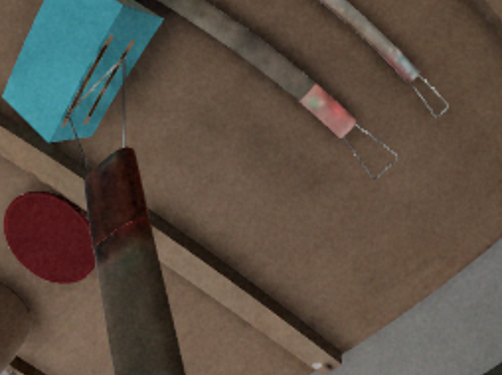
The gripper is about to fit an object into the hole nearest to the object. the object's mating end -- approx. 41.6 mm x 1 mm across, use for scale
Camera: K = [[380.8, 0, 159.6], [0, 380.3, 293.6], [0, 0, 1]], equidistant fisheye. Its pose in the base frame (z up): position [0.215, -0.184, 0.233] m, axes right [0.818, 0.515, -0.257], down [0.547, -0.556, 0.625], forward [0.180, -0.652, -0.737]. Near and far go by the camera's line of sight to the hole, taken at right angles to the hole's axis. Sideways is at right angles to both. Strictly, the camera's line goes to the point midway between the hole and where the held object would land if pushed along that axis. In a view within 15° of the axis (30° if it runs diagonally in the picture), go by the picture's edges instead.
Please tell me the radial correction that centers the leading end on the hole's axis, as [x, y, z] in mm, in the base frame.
[0.7, -2.6, -1.9]
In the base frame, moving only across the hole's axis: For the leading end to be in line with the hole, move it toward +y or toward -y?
-y
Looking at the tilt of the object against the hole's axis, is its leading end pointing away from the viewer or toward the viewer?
Away
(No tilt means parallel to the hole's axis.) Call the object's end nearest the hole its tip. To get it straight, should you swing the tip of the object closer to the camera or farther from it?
closer
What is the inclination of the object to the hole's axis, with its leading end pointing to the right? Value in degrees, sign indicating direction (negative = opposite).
25
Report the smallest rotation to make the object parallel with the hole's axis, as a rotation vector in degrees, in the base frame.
[-5, 29, 14]
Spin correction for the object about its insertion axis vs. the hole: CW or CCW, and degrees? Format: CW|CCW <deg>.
CCW 5
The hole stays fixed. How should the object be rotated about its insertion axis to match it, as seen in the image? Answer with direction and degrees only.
counterclockwise 5 degrees
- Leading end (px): [94, 85]
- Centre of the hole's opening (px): [85, 82]
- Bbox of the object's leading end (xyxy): [68, 56, 124, 112]
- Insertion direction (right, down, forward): [-0.68, -0.73, 0.08]
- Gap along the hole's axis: 0.0071 m
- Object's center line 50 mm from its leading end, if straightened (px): [170, 152]
